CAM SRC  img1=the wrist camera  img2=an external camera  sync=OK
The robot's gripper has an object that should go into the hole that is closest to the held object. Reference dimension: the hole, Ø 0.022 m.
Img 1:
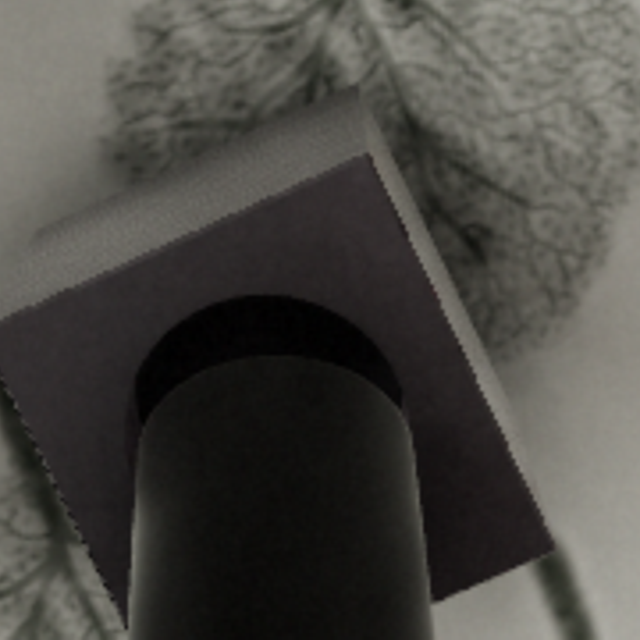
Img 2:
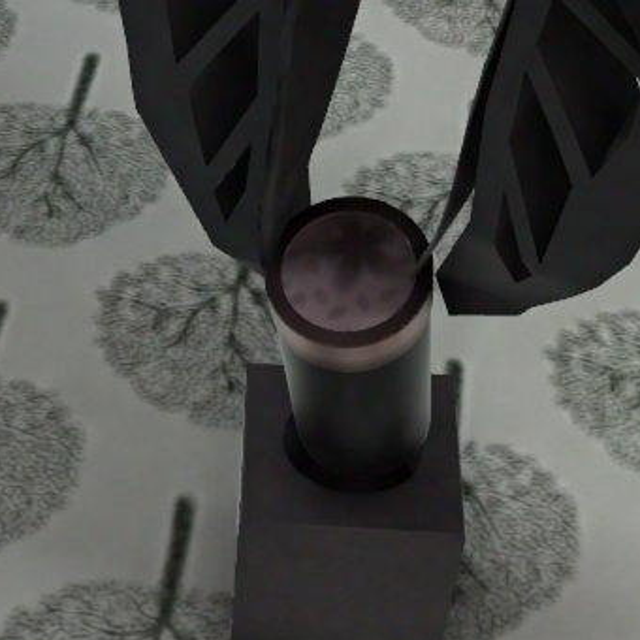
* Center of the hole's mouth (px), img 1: [266, 433]
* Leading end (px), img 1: [275, 459]
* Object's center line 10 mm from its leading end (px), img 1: [278, 563]
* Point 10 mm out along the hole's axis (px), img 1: [263, 481]
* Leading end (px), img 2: [362, 414]
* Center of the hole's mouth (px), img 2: [353, 441]
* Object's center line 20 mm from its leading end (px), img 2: [357, 358]
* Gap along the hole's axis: 6.0 mm
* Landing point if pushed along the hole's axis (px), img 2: [358, 442]
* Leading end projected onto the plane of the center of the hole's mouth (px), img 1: [276, 431]
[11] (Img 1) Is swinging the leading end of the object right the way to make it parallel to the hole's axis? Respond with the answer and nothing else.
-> Yes
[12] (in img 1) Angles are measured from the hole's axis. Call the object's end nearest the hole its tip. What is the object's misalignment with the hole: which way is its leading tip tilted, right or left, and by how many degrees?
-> Left, 3.4 degrees
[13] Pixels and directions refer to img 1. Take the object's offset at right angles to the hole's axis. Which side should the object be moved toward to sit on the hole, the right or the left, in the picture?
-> left
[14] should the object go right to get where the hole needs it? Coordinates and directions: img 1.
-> no
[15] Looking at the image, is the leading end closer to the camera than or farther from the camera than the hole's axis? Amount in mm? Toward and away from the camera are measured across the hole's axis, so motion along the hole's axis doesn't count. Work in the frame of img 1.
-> 0.2 mm closer
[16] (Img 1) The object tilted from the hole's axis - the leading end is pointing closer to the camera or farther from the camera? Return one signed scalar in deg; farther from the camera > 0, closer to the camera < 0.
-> -23.7
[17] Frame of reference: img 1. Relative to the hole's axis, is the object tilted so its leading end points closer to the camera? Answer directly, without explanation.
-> Yes
